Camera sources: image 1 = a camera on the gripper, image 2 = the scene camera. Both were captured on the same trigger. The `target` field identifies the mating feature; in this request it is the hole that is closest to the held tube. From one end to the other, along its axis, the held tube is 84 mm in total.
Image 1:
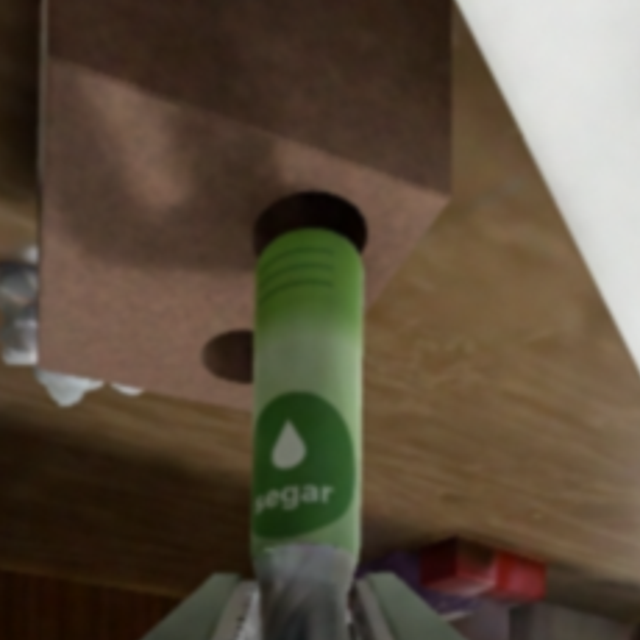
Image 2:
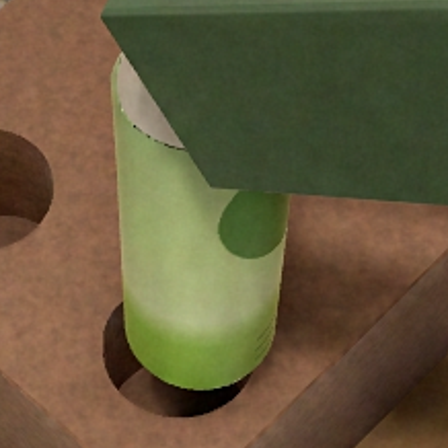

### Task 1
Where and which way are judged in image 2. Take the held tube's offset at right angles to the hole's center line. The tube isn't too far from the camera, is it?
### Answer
No, it isn't.

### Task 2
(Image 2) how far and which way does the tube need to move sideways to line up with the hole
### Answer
2.7 mm left
